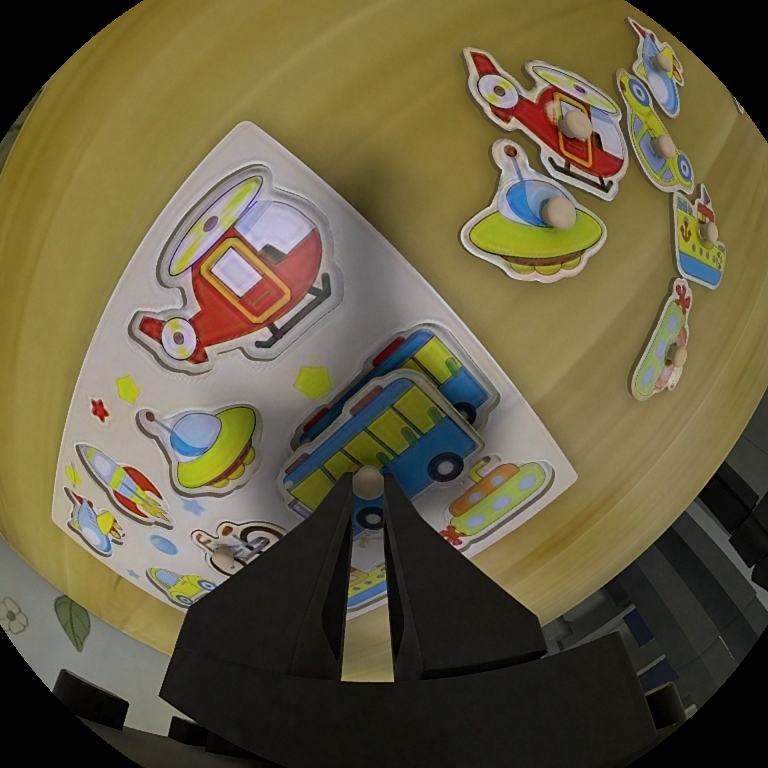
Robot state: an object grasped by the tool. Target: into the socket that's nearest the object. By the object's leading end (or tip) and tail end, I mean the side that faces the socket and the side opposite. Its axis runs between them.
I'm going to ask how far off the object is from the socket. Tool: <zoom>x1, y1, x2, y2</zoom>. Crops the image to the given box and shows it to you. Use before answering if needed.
<zoom>190, 210, 630, 650</zoom>
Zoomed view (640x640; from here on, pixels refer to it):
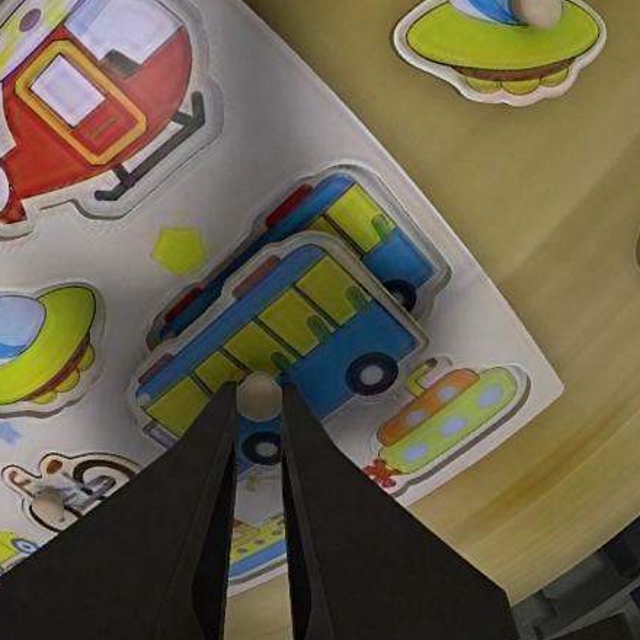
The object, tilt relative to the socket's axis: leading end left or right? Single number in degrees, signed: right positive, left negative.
5
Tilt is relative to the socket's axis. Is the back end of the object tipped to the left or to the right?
left
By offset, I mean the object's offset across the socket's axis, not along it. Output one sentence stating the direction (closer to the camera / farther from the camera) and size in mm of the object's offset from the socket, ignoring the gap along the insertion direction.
The object is 13.0 mm farther from the camera.
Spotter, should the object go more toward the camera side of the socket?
Yes
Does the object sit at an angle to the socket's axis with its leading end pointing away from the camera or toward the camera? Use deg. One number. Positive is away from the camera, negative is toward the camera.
5
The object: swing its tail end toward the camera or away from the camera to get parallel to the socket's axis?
Away
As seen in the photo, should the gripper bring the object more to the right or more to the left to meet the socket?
It should bring it more to the right.
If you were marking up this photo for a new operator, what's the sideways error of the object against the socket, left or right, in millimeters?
Left, 9.1 mm
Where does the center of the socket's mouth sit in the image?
(289, 325)
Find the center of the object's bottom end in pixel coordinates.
(262, 380)
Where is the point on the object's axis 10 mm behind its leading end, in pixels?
(261, 404)
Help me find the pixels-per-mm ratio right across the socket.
4.0
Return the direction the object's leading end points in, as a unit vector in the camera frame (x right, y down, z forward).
[-0.01, -0.33, 0.94]
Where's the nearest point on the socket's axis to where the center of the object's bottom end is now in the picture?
(291, 334)
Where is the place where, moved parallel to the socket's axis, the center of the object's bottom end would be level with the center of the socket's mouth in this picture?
(261, 370)
